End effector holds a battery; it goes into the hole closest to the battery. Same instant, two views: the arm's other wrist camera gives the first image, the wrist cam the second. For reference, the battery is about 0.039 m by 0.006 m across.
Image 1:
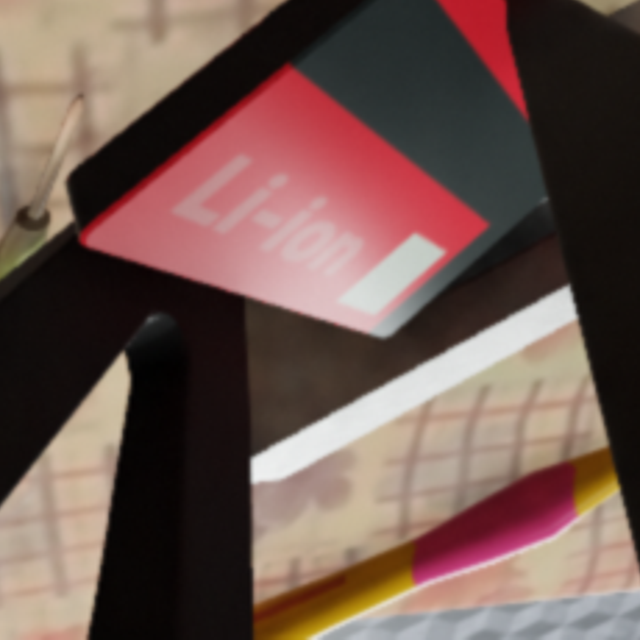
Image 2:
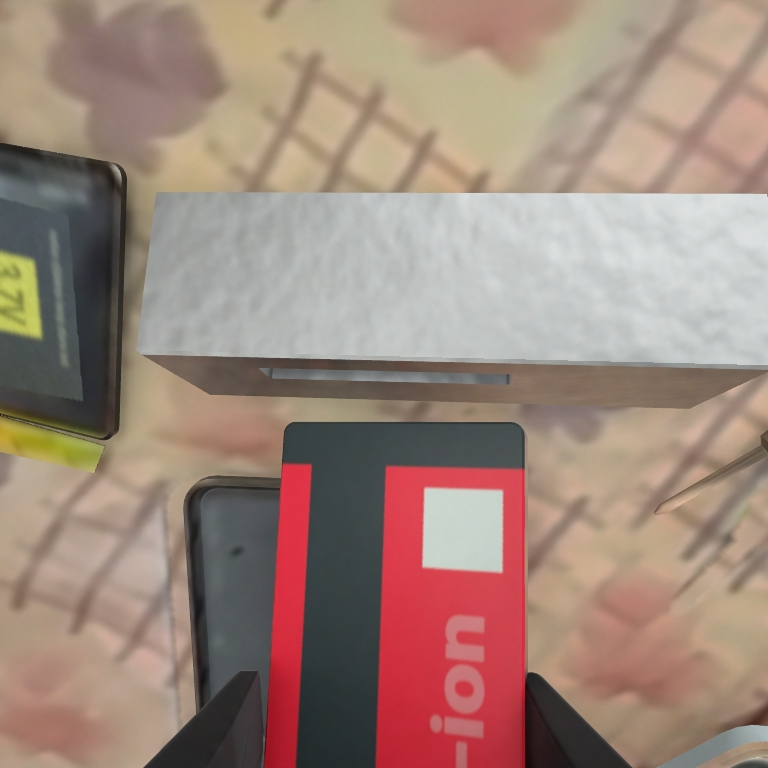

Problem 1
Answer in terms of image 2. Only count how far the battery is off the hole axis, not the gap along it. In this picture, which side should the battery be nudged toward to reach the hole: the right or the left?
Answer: It should be nudged toward the left.
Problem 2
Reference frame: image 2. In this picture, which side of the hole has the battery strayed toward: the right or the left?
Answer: It has strayed toward the right.
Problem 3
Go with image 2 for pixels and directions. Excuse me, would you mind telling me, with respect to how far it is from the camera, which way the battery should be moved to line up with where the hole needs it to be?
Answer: Farther from the camera
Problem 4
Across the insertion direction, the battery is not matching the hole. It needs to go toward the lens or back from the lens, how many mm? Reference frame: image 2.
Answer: Back from the lens, 1 mm.
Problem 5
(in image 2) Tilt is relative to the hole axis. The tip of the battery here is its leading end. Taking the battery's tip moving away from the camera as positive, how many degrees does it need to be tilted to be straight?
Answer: 2°
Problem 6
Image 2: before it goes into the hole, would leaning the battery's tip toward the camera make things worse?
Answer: yes
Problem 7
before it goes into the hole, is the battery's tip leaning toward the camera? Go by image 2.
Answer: yes
